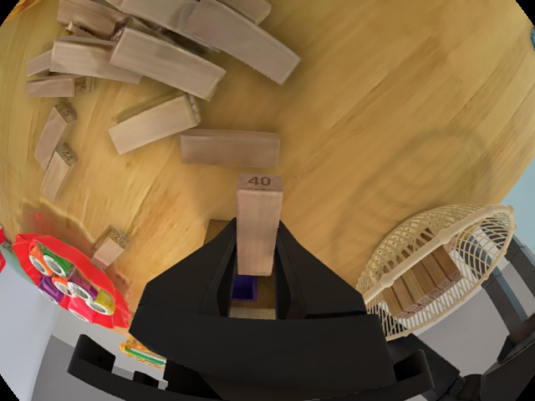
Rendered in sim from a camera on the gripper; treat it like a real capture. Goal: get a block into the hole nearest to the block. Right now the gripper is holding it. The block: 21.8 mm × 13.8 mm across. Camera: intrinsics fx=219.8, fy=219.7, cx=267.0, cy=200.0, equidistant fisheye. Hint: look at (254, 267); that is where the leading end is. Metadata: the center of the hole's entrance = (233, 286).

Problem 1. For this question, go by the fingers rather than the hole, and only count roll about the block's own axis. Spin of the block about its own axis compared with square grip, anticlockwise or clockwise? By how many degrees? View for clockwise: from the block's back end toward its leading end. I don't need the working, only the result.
Anticlockwise, 1°
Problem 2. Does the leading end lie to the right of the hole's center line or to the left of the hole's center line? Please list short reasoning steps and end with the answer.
Leading end at (254, 267), hole at (233, 286)
Gap along the axis ≈ 6.6 mm
Pushed straight in, it lands at (254, 273)
Its miss has a component of 19.3 px to the right
Scale that way ≈ 1.5 px/mm
Offset = 19.3 / 1.5 = 12.9 mm
=> Right
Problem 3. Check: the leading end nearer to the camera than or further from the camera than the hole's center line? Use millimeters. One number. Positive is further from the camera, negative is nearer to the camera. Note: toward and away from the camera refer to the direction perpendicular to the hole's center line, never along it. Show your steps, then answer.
Leading end at (254, 267), hole at (233, 286)
Gap along the axis ≈ 6.6 mm
Pushed straight in, it lands at (254, 273)
Its miss has a component of 14.8 px further from the camera
Scale that way ≈ 1.2 px/mm
Offset = 14.8 / 1.2 = 12.3 mm
=> 12.3
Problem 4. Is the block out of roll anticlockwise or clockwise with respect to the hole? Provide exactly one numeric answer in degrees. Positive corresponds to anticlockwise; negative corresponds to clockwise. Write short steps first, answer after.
Across its leading end, its midline runs from (238, 266) to (270, 268)
Matched to the hole, that would run from (238, 266) to (270, 267)
So it's rolled about 0°
=> 0
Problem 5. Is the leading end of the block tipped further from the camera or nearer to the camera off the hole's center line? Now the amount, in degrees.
Further, 1°
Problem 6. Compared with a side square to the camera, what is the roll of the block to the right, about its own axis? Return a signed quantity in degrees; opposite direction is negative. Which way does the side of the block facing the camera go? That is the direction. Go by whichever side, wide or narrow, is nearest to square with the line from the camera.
1
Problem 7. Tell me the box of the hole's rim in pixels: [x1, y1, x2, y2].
[212, 274, 253, 299]
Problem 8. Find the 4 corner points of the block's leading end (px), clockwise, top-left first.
(239, 258), (270, 260), (270, 276), (237, 274)
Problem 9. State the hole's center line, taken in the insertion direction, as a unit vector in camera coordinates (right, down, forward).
[-0.11, 0.82, 0.55]
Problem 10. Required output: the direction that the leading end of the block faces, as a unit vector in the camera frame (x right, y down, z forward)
[-0.08, 0.81, 0.58]
